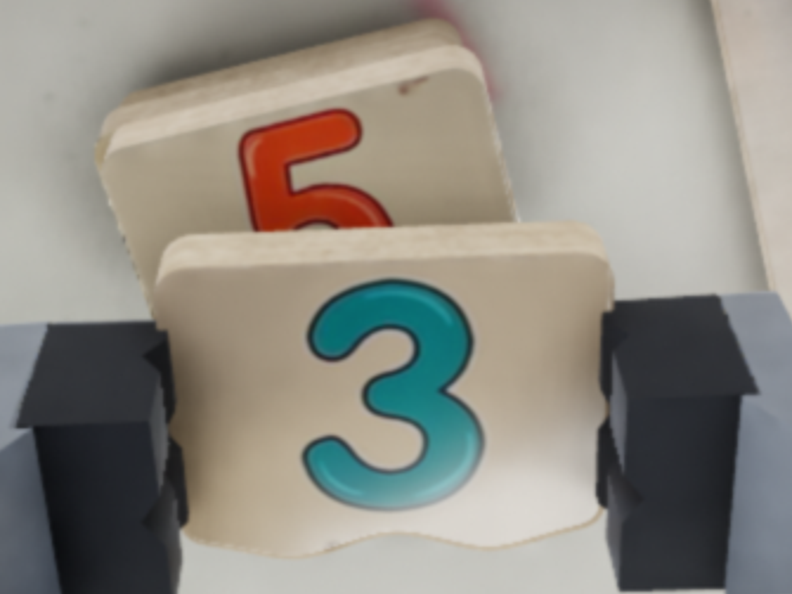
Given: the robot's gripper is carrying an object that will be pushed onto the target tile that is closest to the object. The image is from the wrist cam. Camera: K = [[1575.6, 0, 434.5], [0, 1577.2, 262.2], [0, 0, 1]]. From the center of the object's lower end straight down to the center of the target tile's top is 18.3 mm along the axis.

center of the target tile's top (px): (325, 245)
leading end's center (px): (388, 377)
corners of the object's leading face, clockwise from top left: (157, 234), (605, 218), (594, 505), (189, 522)
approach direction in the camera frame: [-0.04, -0.49, 0.87]
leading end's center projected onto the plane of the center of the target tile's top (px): (385, 269)
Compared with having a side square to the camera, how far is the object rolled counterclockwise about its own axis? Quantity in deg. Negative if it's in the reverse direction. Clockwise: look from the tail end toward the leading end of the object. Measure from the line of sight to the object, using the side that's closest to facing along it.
-0.4
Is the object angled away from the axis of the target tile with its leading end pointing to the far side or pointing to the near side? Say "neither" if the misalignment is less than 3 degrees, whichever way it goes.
neither
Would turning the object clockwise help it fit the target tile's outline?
No.
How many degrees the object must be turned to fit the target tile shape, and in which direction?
12.8° counterclockwise
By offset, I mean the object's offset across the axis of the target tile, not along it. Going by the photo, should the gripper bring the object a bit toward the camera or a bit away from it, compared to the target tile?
A bit toward the camera, 2.5 mm.
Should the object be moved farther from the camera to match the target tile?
No
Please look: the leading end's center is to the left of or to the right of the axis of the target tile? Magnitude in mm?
5.6 mm right
